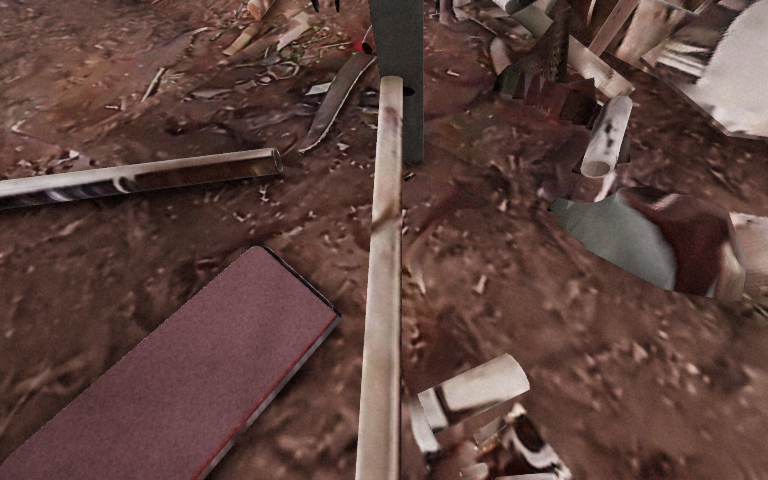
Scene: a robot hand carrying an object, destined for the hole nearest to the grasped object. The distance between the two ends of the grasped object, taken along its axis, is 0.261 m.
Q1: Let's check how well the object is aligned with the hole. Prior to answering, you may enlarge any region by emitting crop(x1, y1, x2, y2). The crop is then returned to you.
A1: crop(340, 30, 440, 130)
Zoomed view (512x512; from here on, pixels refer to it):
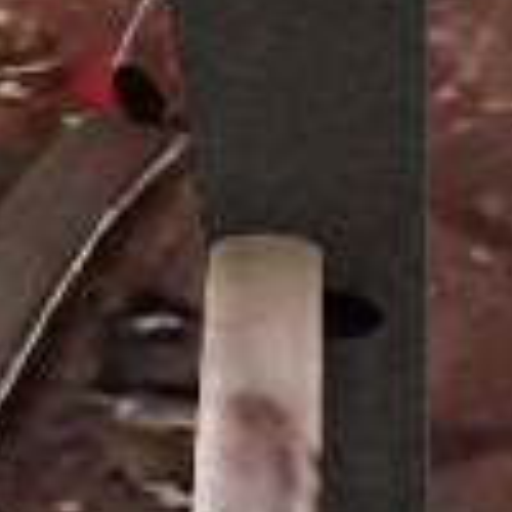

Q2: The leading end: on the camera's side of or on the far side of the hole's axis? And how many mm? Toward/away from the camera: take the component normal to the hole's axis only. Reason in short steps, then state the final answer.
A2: Leading end at (264, 250), hole at (322, 315)
Gap along the axis ≈ 1.1 mm
Pushed straight in, it lands at (264, 245)
Its miss has a component of 71.1 px towards the camera
Scale that way ≈ 7.68 px/mm
Offset = 71.1 / 7.68 = 9.3 mm
=> 9.3 mm to the camera's side
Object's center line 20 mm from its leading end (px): (261, 354)
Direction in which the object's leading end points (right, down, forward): [0.03, -0.90, 0.44]
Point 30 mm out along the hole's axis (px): (322, 471)
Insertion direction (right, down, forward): [0.03, -0.90, 0.44]
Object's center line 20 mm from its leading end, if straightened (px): (262, 353)
